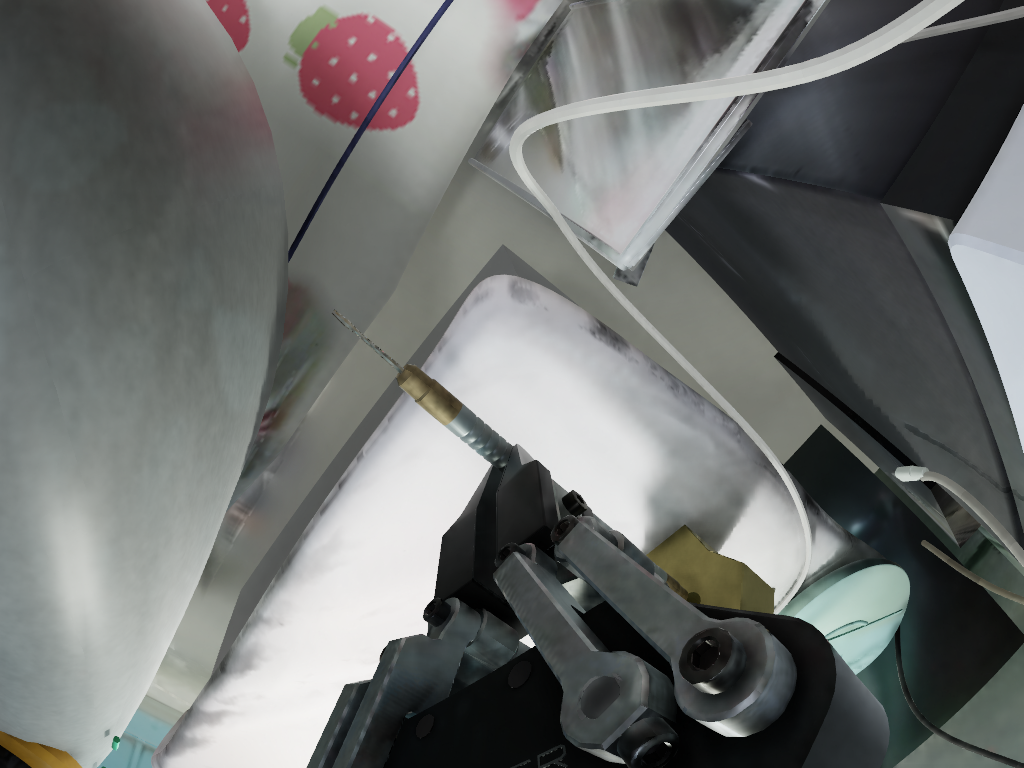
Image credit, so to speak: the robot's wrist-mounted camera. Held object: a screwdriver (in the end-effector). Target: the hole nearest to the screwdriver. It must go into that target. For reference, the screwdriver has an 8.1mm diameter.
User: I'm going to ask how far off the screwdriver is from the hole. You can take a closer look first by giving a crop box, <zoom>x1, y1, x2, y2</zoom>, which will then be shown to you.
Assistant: <zoom>640, 540, 740, 640</zoom>
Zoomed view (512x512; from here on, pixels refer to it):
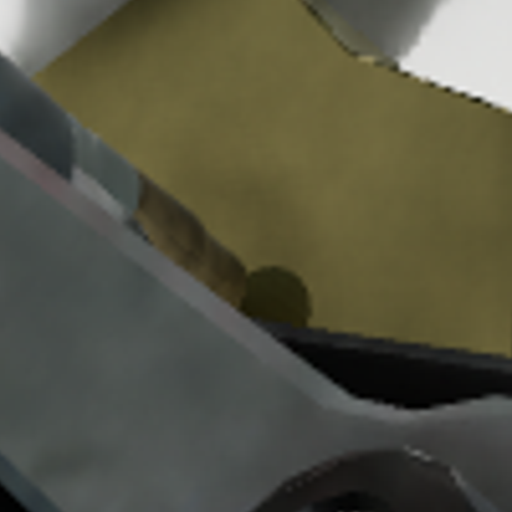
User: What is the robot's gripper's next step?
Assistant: Shift the screwdriver 0.33 cm toward the camera. Then slide it straight in.
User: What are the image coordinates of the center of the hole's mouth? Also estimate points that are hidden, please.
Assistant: (257, 323)
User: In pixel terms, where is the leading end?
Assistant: (214, 297)
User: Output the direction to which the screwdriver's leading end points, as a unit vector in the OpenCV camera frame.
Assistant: [0.69, 0.63, 0.36]
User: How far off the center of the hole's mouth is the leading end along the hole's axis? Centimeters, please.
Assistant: 0.22 cm
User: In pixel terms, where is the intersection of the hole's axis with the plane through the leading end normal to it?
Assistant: (243, 313)
